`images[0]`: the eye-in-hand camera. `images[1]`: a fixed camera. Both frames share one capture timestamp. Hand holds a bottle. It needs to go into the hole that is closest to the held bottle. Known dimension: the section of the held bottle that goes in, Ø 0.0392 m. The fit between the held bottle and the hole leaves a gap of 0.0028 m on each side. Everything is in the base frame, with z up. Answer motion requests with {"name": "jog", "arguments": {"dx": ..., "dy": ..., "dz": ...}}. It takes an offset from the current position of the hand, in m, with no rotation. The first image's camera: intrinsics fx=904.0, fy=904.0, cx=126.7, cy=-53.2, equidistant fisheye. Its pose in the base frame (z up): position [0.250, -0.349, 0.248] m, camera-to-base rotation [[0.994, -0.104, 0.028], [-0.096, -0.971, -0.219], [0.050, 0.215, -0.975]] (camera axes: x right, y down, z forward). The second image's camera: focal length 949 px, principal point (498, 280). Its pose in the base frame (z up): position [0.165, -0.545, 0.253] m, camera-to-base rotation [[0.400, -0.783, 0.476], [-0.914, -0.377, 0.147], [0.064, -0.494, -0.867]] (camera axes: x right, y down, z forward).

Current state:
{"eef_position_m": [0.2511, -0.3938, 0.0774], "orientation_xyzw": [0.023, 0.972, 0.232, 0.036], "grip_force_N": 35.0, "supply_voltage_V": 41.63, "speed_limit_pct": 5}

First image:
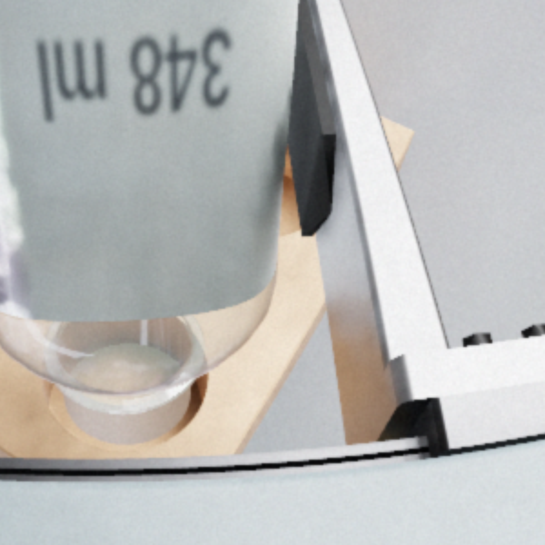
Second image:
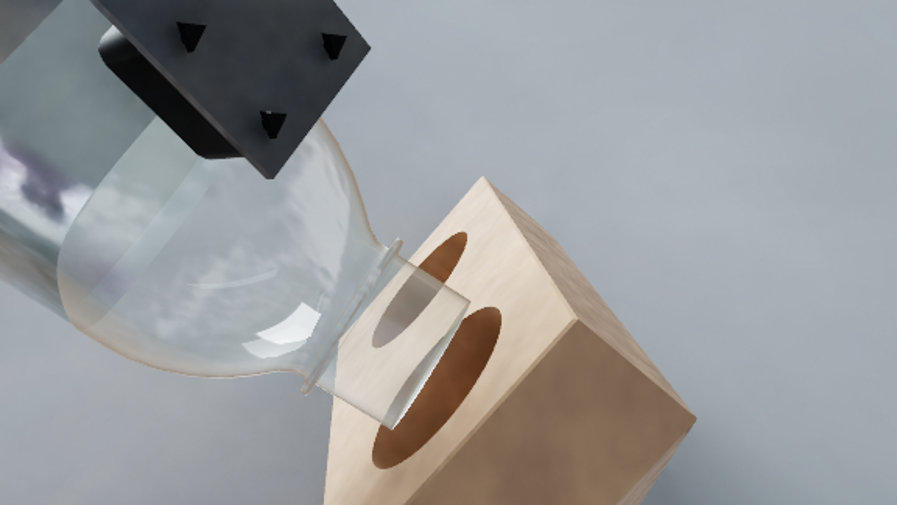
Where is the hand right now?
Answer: [0.2511, -0.3938, 0.0774]
